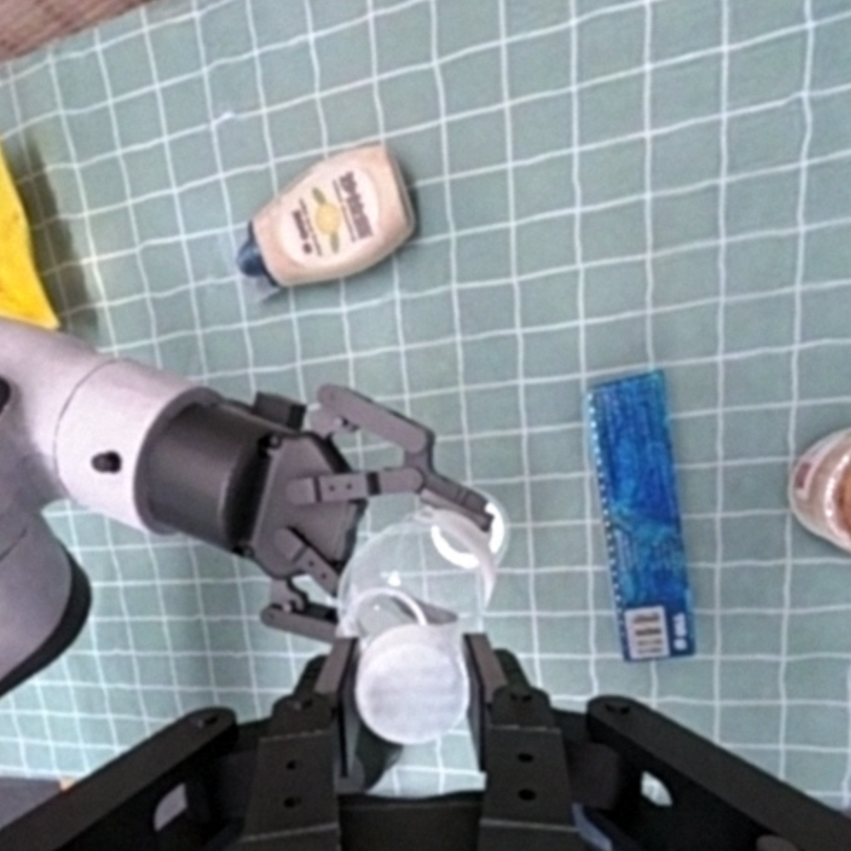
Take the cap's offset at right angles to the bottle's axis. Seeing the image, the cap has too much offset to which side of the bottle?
The right
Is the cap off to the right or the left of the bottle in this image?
The right
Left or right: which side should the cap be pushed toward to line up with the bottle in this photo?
left
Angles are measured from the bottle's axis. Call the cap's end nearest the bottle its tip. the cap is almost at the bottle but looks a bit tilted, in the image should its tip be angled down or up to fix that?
its tip should be angled down.
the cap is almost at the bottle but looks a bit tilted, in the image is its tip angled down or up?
its tip is angled up.
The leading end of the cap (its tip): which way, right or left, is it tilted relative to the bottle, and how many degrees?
Left, 15.2°
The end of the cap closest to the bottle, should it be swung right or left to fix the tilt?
It should be swung right.
